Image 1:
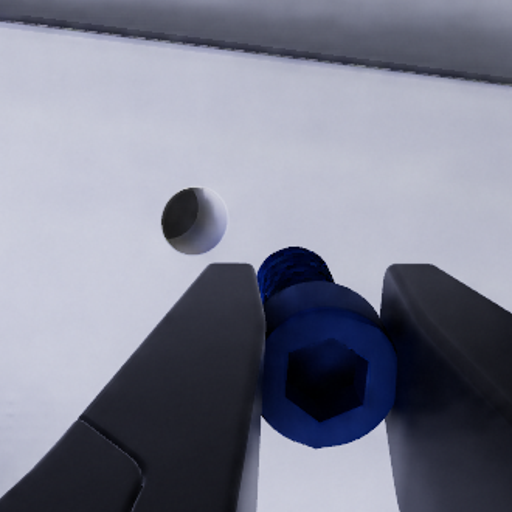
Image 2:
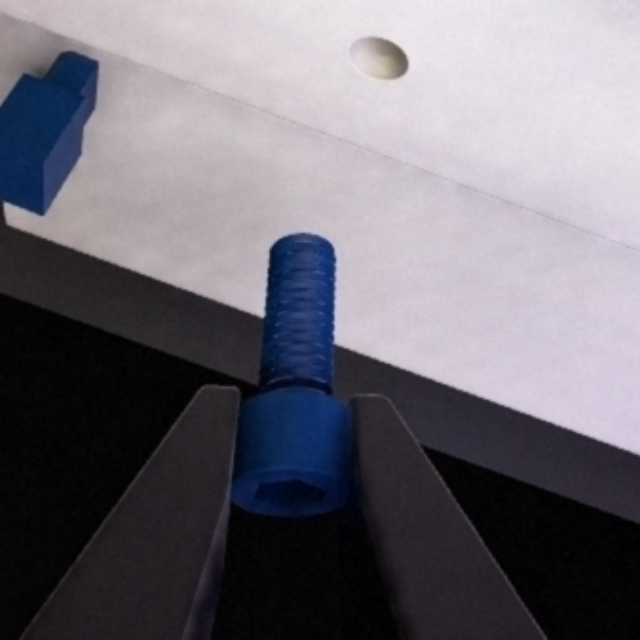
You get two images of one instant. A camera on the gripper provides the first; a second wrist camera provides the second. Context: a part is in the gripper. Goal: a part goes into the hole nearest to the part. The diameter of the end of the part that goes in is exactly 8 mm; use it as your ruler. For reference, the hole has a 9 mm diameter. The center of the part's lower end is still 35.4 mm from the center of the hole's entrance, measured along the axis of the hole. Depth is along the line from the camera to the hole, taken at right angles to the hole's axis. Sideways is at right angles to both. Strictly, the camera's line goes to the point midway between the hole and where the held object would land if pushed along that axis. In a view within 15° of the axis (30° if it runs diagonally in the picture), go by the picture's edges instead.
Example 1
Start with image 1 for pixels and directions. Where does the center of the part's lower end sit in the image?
(292, 281)
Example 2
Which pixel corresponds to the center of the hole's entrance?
(194, 221)
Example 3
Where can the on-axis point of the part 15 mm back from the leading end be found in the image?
(308, 327)
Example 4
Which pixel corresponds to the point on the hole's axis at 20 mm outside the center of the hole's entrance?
(241, 243)
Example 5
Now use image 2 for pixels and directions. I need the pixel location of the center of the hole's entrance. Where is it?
(378, 59)
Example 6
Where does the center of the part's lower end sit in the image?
(303, 252)
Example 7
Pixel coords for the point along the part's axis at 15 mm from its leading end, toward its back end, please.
(296, 367)
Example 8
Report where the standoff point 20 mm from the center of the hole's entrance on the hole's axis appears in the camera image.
(341, 163)
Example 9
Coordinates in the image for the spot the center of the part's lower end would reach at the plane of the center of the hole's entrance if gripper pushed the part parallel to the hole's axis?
(375, 50)
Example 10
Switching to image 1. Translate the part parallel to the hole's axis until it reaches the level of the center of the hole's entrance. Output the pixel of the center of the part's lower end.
(199, 233)
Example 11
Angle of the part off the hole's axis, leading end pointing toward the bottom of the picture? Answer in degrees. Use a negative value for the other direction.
-12
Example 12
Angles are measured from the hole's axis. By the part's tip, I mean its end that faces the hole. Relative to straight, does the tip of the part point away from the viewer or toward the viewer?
away
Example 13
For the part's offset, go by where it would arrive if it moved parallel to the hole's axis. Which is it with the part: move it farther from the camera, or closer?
Move it closer to the camera, 1 mm.
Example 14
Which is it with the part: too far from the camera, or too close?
Too far from the camera, 1 mm.
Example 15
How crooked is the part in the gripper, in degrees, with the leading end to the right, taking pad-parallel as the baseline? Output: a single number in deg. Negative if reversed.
0
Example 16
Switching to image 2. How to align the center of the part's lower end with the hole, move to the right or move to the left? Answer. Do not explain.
right
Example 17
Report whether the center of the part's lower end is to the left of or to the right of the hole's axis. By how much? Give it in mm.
1 mm left
